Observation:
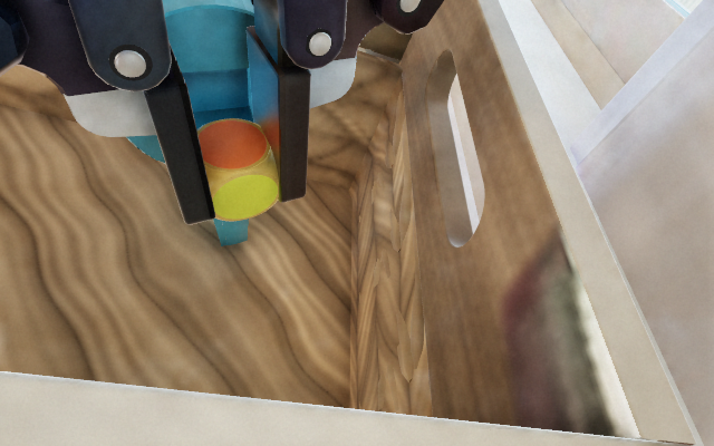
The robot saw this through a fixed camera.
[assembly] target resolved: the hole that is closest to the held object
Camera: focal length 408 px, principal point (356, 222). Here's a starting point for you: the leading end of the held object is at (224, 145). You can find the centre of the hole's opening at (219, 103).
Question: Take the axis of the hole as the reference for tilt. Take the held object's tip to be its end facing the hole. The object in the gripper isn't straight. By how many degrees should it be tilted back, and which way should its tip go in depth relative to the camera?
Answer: 2°, tip away from the camera
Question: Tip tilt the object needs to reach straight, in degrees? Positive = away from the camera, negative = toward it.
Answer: +2°
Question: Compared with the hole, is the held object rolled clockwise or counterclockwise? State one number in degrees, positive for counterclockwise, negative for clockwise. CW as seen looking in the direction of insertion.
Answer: +1
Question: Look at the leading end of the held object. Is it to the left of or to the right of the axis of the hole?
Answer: Left
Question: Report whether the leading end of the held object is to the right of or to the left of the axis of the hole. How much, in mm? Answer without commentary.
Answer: 2 mm left
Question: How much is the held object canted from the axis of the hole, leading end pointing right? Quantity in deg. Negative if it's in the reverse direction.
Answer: -3
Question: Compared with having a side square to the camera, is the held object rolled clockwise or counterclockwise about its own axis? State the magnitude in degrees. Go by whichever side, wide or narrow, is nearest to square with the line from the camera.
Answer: 11° clockwise
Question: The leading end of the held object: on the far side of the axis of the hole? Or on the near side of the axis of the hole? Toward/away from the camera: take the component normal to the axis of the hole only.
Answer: Near side
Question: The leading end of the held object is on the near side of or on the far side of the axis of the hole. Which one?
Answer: Near side
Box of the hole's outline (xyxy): [173, 67, 257, 136]
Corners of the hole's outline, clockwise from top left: (173, 73), (255, 67), (257, 128), (185, 136)
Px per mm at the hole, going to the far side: 2.8
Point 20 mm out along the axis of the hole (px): (234, 148)
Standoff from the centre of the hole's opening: 19 mm
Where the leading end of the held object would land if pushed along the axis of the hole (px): (211, 102)
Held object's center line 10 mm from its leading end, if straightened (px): (232, 171)
